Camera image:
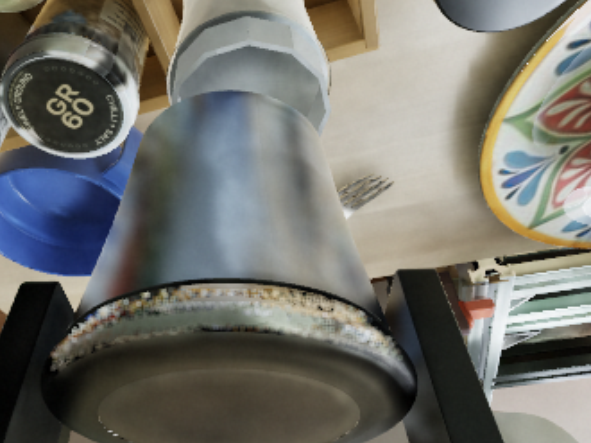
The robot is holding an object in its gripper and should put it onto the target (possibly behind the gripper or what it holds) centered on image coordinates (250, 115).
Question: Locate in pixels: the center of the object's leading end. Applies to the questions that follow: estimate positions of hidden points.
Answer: (231, 167)

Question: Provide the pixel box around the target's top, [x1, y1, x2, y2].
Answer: [170, 40, 331, 173]

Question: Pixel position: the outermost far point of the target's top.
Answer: (251, 173)

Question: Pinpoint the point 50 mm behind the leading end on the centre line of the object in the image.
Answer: (229, 349)

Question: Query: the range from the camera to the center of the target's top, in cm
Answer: 13.6 cm

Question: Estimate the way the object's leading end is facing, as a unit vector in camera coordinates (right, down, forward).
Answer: [0.00, -0.74, 0.67]

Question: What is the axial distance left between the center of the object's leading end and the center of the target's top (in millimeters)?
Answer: 15.1 mm

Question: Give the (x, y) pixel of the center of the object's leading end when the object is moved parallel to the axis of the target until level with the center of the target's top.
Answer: (230, 130)

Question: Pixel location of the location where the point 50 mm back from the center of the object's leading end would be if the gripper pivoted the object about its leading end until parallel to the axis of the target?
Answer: (234, 345)

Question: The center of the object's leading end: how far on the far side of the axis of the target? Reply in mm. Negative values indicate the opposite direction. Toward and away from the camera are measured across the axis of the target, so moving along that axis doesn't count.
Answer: 5.1

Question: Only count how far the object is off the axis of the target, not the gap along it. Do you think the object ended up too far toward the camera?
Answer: No

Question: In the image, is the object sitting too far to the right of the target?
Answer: No

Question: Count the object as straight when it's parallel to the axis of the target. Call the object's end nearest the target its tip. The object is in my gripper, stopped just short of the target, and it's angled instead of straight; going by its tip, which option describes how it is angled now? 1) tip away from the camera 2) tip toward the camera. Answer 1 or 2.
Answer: 2

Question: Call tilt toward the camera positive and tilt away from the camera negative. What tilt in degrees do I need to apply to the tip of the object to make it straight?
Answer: -1.6°
